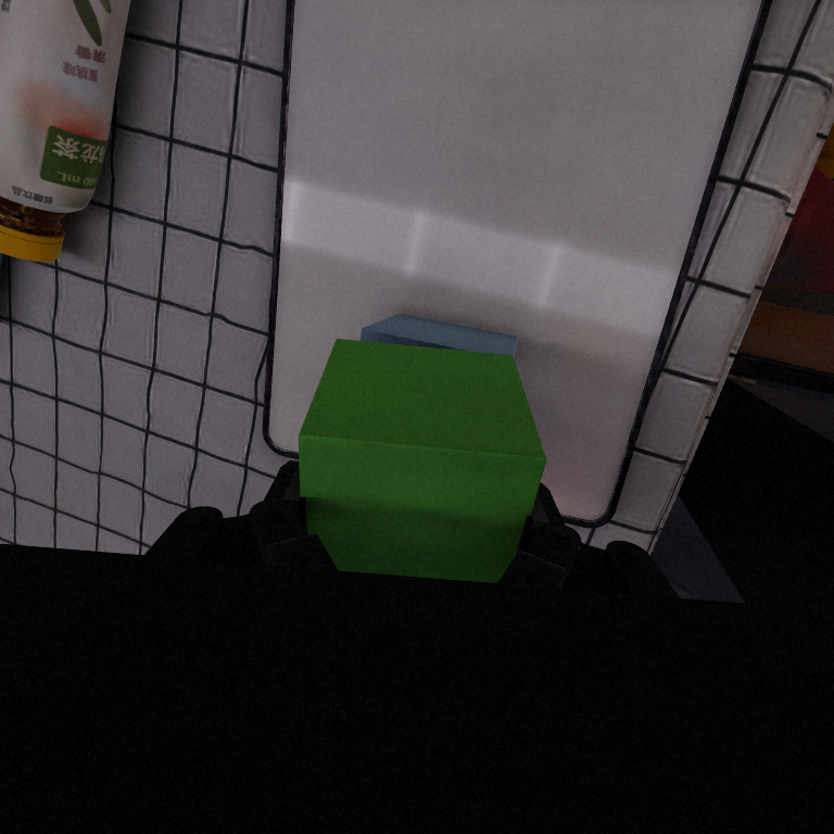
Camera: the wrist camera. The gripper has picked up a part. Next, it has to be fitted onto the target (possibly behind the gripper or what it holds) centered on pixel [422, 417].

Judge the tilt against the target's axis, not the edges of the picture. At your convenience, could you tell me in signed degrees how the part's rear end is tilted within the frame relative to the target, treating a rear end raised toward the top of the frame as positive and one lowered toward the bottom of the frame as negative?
-14°

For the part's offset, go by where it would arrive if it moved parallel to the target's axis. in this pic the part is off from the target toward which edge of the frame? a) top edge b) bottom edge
a

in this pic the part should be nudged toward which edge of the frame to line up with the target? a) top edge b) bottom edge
b

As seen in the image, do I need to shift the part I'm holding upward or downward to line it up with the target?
downward

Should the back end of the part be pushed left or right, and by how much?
Left, 10°

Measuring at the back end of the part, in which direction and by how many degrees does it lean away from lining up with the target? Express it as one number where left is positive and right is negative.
-10°

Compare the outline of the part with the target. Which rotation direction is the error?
Counterclockwise

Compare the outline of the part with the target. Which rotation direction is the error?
Counterclockwise

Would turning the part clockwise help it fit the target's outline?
Yes.
